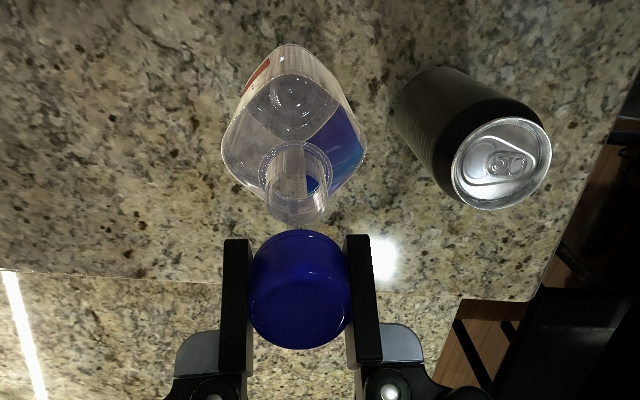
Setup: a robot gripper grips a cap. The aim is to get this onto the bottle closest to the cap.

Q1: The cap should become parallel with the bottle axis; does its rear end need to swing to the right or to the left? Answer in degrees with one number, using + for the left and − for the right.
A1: 0

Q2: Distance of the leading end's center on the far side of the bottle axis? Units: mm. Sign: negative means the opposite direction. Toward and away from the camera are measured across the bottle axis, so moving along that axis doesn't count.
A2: 9.4

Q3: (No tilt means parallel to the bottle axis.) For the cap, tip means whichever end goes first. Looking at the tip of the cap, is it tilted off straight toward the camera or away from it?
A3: Away

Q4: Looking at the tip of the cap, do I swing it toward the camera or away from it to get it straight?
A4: Toward
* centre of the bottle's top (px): (296, 198)
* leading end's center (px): (299, 269)
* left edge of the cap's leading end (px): (252, 271)
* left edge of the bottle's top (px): (263, 199)
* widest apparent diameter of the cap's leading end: 94 px
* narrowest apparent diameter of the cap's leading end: 78 px
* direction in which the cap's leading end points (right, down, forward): [-0.07, -0.43, 0.90]
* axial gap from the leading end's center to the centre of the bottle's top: 33.0 mm
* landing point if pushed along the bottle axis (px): (297, 218)
